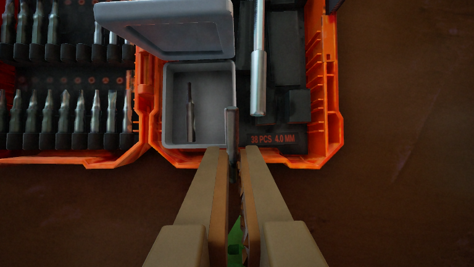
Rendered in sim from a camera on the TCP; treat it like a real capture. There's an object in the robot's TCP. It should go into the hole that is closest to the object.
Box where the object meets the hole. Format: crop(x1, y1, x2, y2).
crop(140, 57, 350, 267)
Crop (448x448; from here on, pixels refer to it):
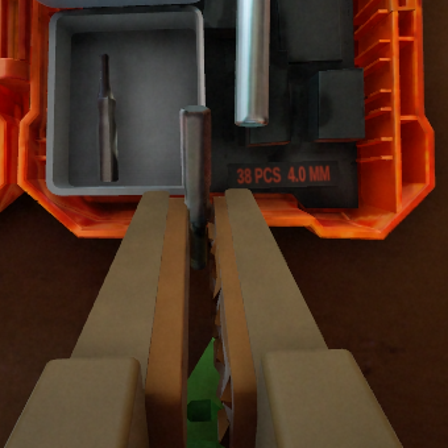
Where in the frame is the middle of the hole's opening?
(201, 410)
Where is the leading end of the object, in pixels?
(198, 266)
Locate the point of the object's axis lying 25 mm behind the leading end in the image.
(195, 128)
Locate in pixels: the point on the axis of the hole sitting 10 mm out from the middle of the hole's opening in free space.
(198, 341)
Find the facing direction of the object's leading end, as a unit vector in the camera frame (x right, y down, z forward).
[0.01, 0.92, 0.40]
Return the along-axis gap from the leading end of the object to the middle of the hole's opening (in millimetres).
19.2 mm
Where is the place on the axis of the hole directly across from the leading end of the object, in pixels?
(196, 279)
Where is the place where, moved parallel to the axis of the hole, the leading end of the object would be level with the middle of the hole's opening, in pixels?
(202, 379)
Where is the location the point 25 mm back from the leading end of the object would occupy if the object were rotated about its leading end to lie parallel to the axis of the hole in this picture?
(192, 122)
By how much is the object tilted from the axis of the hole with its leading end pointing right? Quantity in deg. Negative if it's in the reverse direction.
-1
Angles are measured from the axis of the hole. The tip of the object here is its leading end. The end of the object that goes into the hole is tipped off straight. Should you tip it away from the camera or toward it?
toward
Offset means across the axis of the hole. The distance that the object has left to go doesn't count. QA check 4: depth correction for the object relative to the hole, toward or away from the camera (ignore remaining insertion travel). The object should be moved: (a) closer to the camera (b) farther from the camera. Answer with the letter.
a
